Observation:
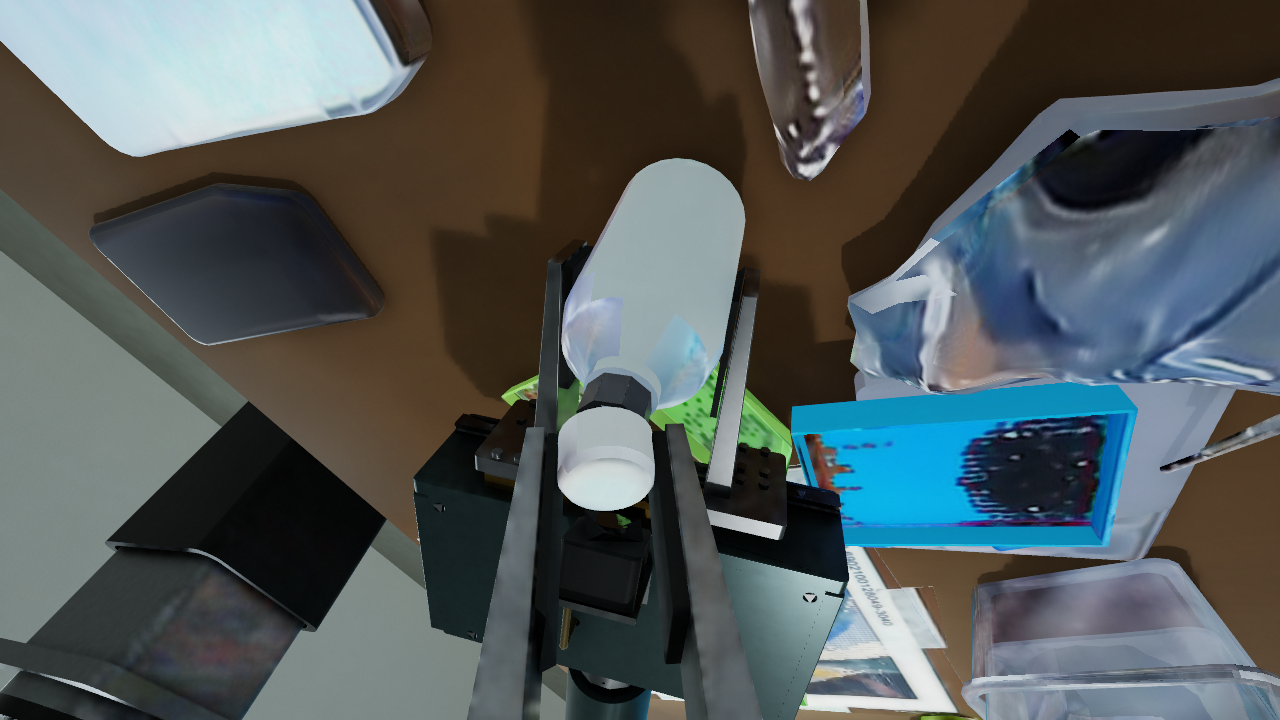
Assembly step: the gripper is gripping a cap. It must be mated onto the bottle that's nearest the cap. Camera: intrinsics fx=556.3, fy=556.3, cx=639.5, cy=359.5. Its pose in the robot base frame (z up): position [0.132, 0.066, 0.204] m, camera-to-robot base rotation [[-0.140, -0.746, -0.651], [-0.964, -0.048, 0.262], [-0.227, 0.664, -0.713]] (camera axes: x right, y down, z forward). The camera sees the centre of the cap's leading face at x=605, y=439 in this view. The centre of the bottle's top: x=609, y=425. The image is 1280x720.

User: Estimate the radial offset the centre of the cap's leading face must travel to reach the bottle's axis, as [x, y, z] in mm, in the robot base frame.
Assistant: [1.1, -0.3, 0.0]

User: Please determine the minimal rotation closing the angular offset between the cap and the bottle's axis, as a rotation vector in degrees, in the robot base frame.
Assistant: [-17, 1, 0]

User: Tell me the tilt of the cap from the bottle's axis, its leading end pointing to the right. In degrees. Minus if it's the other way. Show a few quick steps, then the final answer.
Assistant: Leading end at x=605, y=439
10 mm back along its center line: x=607, y=474
If it were straight, that would be at x=593, y=474
The difference has a component of 13.0 px to the right
At about 4.55 px/mm, that's 13.0 / 4.55 = 2.9 mm
Its back end leans asin(2.9 / 10) = 17° that way, so its leading end points to the left
Answer: -17

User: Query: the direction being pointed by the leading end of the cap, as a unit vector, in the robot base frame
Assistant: [0.02, 0.30, -0.95]

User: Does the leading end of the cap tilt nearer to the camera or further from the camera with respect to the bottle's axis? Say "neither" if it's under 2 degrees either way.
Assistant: further

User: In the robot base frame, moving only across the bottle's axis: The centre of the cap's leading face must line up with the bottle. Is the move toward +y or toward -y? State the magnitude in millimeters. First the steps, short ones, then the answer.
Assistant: Move to the right ≈ -0.2 mm, along [-0.39, -0.92, 0.00]
Move further from the camera ≈ -1.2 mm, along [-0.92, 0.39, 0.00]
y: -0.2 × -0.92 + -1.2 × 0.39 = -0.3 mm
Answer: -y, 0.3 mm

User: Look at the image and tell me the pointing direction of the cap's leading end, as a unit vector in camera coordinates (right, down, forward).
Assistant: [-0.08, -0.67, 0.74]

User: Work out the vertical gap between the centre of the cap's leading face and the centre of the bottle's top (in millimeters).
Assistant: 3.4 mm

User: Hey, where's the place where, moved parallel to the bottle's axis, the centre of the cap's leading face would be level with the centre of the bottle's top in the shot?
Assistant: x=609, y=428

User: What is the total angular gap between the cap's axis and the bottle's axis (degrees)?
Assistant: 18 degrees
